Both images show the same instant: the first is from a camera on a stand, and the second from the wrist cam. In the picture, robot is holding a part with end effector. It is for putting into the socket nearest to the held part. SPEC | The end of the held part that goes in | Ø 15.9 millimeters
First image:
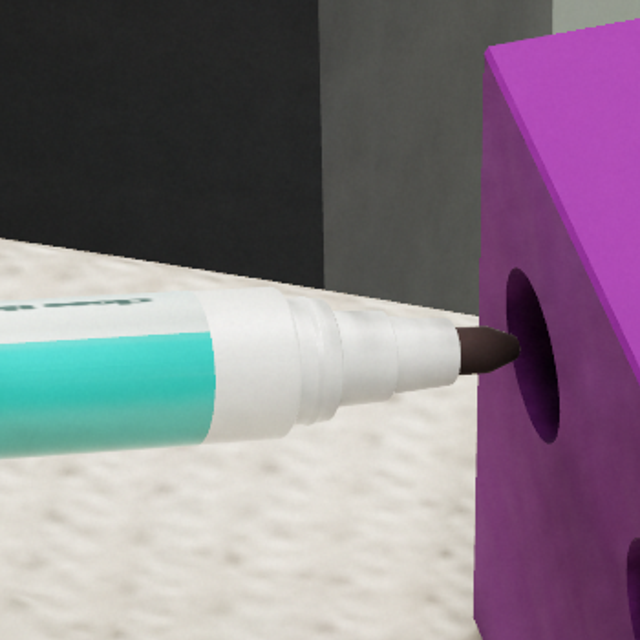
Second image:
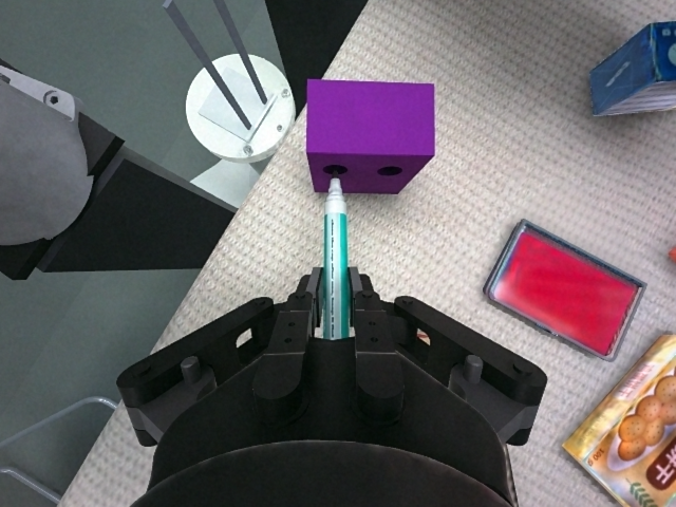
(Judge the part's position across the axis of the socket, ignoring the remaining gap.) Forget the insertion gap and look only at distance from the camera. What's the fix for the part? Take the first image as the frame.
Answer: Move it away from the camera.
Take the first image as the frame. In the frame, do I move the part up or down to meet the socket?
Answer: down
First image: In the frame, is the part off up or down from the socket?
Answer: up
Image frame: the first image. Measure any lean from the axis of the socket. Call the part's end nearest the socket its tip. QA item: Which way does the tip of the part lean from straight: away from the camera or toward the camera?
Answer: The tip leans 8.4° away from the camera.
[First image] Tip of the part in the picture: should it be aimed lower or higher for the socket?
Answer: higher
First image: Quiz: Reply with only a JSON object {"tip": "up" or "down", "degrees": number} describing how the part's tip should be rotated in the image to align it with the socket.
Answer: {"tip": "up", "degrees": 7.2}
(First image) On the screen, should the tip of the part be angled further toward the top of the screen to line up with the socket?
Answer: Yes
